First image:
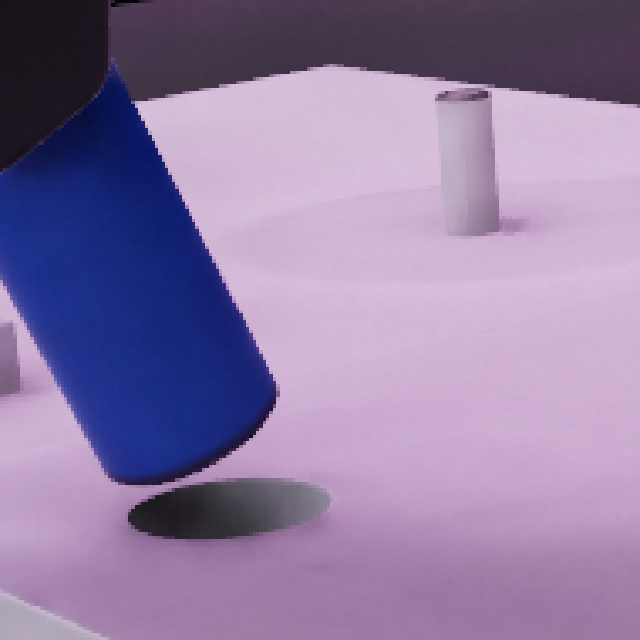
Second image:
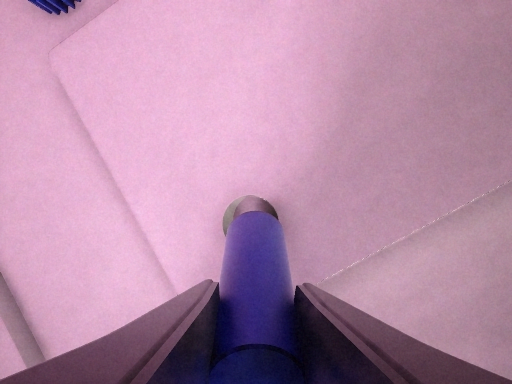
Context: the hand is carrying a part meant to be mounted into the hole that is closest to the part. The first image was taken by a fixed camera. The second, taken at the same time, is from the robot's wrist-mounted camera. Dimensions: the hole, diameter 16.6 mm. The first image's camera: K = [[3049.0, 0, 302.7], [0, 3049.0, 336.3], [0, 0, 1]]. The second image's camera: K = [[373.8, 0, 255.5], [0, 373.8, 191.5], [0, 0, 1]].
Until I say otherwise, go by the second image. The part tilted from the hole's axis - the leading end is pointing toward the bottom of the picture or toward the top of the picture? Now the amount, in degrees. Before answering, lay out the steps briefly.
Leading end at (255, 236)
30 mm back along its center line: (256, 306)
If it were straight, that would be at (229, 256)
The difference has a component of 51.9 px toward the bottom of the picture
At about 5.01 px/mm, that's 51.9 / 5.01 = 10.4 mm
Its rear end leans asin(10.4 / 30) = 20° that way, so its leading end points toward the top of the picture
Answer: up, 20°
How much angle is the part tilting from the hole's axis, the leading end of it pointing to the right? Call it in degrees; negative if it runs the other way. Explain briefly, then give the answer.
Leading end at (255, 236)
30 mm back along its center line: (256, 306)
If it were straight, that would be at (229, 256)
The difference has a component of 24.4 px to the right
At about 4.93 px/mm, that's 24.4 / 4.93 = 4.9 mm
Its rear end leans asin(4.9 / 30) = 9° that way, so its leading end points to the left
Answer: -9
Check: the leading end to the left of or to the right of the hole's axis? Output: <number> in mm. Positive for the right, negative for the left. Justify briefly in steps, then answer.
Leading end at (255, 236), hole at (250, 224)
Gap along the axis ≈ 7.4 mm
Pushed straight in, it lands at (259, 232)
Its miss has a component of 9.4 px to the right
Scale that way ≈ 3.33 px/mm
Offset = 9.4 / 3.33 = 2.8 mm
Answer: 2.8
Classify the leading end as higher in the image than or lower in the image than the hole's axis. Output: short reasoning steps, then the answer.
Leading end at (255, 236), hole at (250, 224)
Gap along the axis ≈ 7.4 mm
Pushed straight in, it lands at (259, 232)
Its miss has a component of 8.4 px toward the bottom of the picture
Scale that way ≈ 3.37 px/mm
Offset = 8.4 / 3.37 = 2.5 mm
Answer: lower
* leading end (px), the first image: (193, 432)
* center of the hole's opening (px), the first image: (229, 505)
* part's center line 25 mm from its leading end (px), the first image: (58, 176)
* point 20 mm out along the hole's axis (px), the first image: (207, 273)
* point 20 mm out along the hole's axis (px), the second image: (235, 232)
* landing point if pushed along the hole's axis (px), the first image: (201, 518)
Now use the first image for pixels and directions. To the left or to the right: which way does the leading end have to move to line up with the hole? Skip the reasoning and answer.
right
